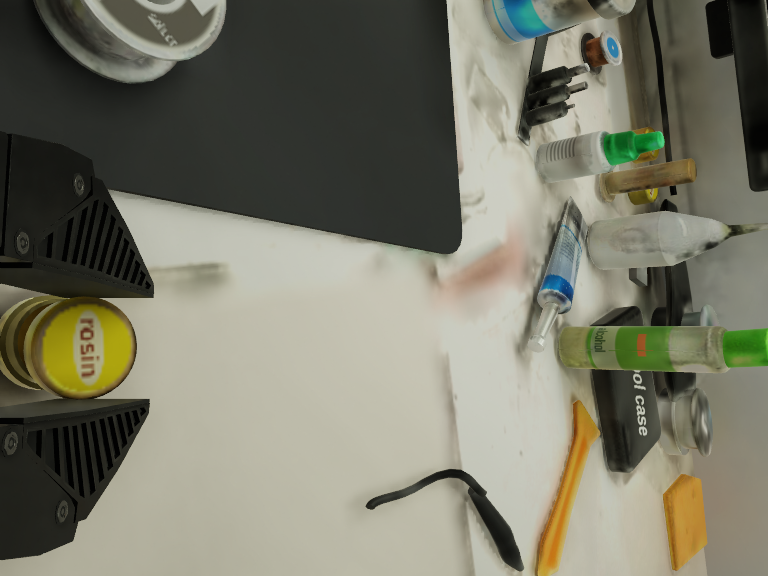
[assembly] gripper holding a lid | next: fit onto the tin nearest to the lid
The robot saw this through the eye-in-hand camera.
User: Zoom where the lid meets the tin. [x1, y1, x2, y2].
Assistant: [0, 250, 170, 420]
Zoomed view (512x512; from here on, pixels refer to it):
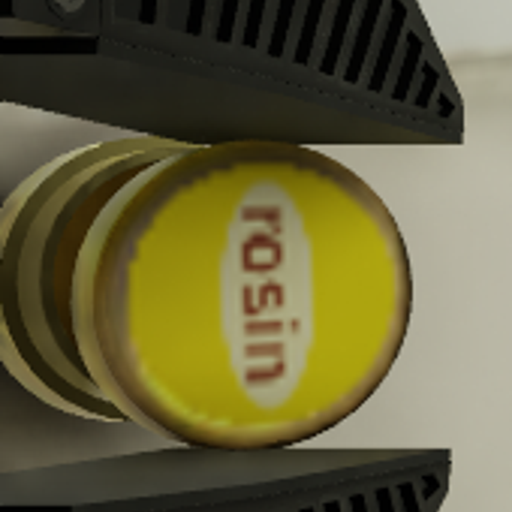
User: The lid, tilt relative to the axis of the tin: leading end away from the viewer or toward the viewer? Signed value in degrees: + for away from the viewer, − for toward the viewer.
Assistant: 4
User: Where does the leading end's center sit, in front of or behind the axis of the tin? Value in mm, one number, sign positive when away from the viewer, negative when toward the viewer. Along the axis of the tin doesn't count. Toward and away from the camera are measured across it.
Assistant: 0.2
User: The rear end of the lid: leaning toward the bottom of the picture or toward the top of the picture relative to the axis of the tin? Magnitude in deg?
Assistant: 0°
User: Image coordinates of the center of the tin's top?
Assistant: (180, 276)
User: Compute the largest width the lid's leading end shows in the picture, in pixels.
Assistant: 317
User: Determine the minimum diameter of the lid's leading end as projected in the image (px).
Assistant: 301
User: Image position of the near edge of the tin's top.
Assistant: (39, 284)
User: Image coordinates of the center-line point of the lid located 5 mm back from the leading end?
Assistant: (254, 294)
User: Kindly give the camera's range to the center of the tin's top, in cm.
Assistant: 23.6 cm
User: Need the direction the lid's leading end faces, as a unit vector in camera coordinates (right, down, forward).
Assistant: [-0.68, 0.07, 0.73]
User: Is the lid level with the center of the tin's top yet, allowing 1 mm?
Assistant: No
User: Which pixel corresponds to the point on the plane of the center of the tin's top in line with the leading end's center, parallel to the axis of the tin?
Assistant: (182, 297)
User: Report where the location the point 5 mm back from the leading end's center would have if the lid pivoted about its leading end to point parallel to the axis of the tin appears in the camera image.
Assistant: (258, 294)
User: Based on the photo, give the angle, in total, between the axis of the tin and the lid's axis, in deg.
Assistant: 4
